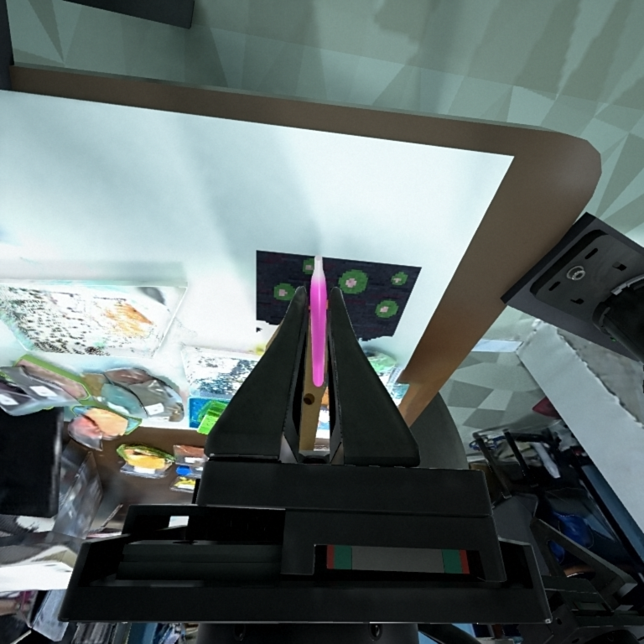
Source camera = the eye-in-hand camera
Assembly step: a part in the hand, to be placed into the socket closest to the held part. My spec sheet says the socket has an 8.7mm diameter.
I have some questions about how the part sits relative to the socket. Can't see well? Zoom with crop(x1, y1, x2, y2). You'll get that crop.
crop(270, 340, 370, 440)
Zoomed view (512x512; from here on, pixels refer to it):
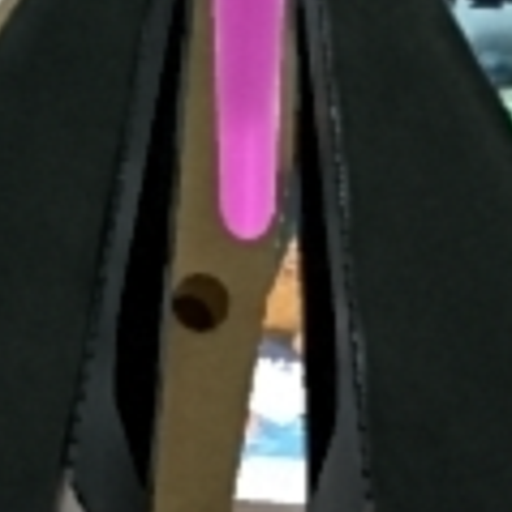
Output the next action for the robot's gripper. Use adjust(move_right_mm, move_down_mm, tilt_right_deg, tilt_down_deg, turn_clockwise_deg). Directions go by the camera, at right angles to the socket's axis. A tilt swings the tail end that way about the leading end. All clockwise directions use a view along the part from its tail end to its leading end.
adjust(-2.8, 6.8, 10, 8, 0)
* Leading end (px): (247, 218)
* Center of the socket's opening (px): (201, 302)
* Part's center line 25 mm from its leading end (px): (247, 140)
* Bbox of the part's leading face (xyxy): [224, 196, 271, 240]
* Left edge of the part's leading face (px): (224, 218)
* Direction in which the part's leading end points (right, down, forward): [-0.01, 0.55, 0.83]
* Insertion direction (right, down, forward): [-0.18, 0.43, 0.89]
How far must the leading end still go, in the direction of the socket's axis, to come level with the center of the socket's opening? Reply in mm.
Can't tell exactly from nearly end-on: probably 10 to 35 mm. A side view would help.
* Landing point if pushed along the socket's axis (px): (220, 258)
